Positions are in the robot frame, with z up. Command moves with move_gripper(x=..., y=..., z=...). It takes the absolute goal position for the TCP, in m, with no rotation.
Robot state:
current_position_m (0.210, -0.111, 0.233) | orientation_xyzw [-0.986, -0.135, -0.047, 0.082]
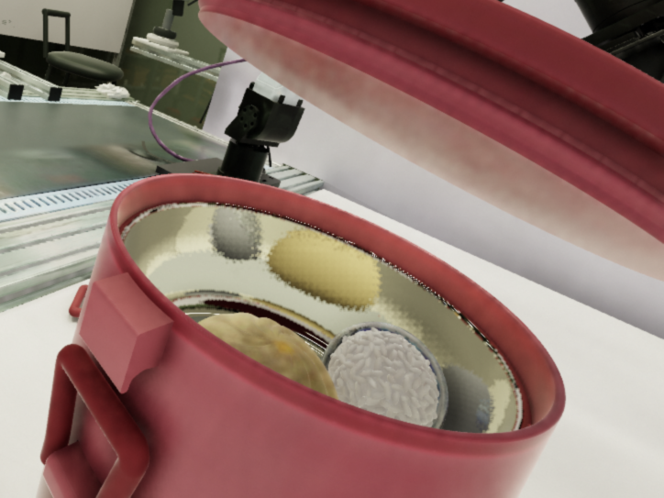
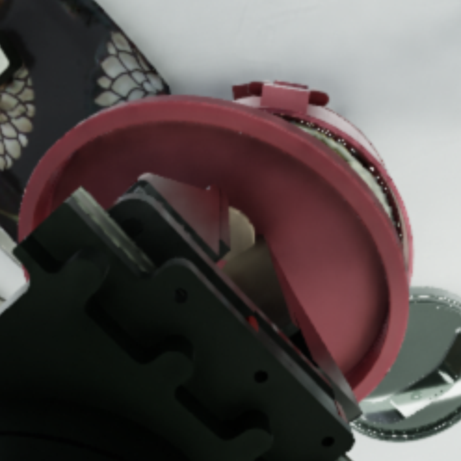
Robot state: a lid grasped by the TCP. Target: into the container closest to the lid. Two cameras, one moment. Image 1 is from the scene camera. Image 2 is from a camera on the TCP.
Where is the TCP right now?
(0.210, -0.111, 0.233)

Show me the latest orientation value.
[-0.986, -0.135, -0.047, 0.082]

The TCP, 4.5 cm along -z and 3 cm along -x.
move_gripper(x=0.180, y=-0.111, z=0.188)
